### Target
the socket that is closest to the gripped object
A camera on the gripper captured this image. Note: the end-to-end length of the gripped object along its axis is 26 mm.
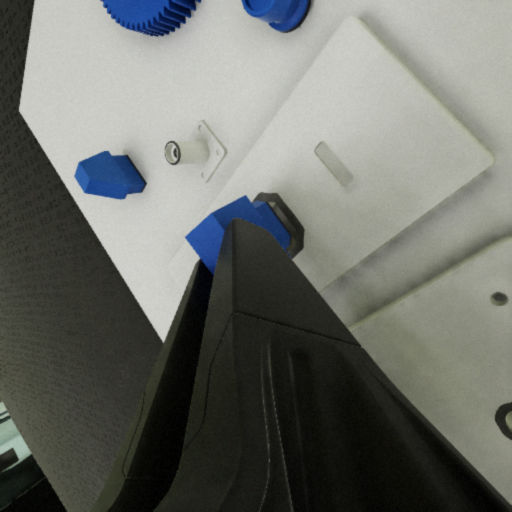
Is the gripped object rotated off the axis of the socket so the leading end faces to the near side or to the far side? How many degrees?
far side, 4°

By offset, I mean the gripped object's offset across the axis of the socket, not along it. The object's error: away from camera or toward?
Toward the camera.

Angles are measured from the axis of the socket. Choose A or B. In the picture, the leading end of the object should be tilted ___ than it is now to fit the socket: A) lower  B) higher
A

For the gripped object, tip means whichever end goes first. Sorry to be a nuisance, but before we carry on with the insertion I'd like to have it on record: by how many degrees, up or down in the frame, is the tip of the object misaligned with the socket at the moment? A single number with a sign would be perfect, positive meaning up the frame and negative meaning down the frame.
+10°
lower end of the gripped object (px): [270, 224]
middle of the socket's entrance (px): [276, 225]
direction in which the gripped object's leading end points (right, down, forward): [0.48, -0.40, 0.78]
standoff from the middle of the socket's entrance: 7.5 mm
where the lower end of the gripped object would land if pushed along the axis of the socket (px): [283, 220]
